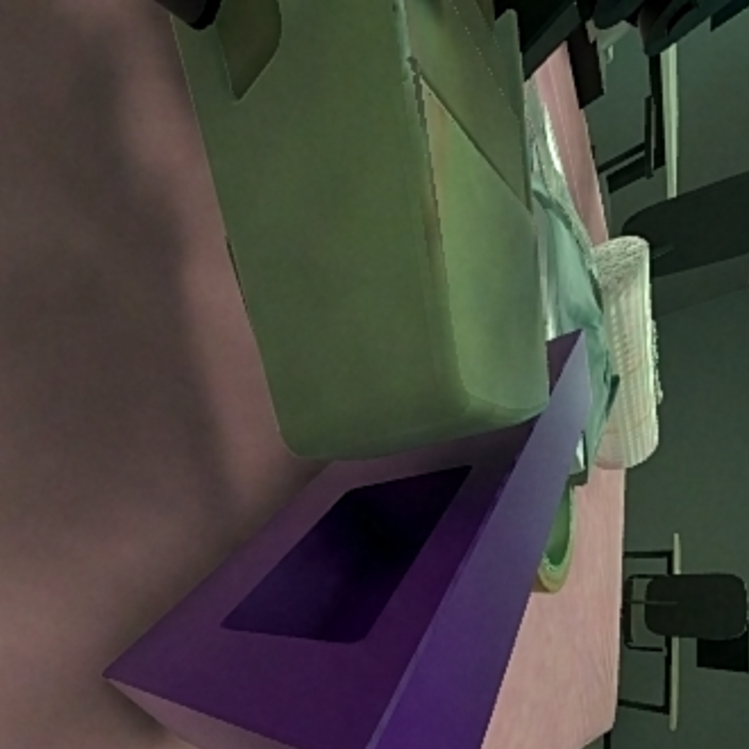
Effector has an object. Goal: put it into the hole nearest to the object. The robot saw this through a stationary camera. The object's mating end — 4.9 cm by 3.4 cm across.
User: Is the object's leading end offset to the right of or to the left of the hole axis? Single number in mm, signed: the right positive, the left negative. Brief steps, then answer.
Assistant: Leading end at x=433, y=444, hole at x=352, y=541
Gap along the axis ≈ 8.7 mm
Pushed straight in, it lands at x=446, y=483
Its miss has a component of 109.7 px to the right
Scale that way ≈ 4.9 px/mm
Offset = 109.7 / 4.9 = 22.4 mm
Answer: 22.4
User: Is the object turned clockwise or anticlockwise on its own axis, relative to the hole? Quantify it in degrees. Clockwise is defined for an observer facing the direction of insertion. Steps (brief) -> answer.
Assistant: Across its leading end, its midline runs from x=367, y=460 to x=519, y=423
Matched to the hole, that would run from x=366, y=460 to x=519, y=423
So it's rolled about 0°
Answer: 0 degrees
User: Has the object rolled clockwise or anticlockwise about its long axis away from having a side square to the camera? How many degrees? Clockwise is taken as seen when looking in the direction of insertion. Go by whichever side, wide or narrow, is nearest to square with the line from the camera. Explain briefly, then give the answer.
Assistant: Across its leading end, its midline runs from x=367, y=460 to x=519, y=423
Square to the camera, that would run from x=351, y=462 to x=521, y=425
So it's rolled about 28° clockwise
Answer: clockwise, 28 degrees
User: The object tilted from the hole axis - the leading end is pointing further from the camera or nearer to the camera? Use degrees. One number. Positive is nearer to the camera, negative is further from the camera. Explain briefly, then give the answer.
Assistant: If it were straight, the object would be seen about 73° from end-on
It's seen about 92° from end-on
Its back end leans 92 - 73 = 19° further from the camera, so its leading end points nearer to the camera
Answer: 19
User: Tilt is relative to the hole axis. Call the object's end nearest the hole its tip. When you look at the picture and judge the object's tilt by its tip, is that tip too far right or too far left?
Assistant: The tip is too far left.
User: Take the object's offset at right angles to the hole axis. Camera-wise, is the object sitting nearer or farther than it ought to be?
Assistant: farther
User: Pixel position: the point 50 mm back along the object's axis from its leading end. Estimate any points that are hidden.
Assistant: x=383, y=129
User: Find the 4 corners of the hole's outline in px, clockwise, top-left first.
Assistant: x=348, y=489, x=475, y=463, x=360, y=645, x=215, y=628
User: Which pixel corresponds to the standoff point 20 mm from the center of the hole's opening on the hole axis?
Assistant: x=302, y=449
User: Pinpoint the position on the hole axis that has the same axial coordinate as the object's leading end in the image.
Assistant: x=332, y=504
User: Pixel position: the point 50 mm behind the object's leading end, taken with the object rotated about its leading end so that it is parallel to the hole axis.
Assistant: x=305, y=87
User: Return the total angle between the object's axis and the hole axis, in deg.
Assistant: 22 degrees
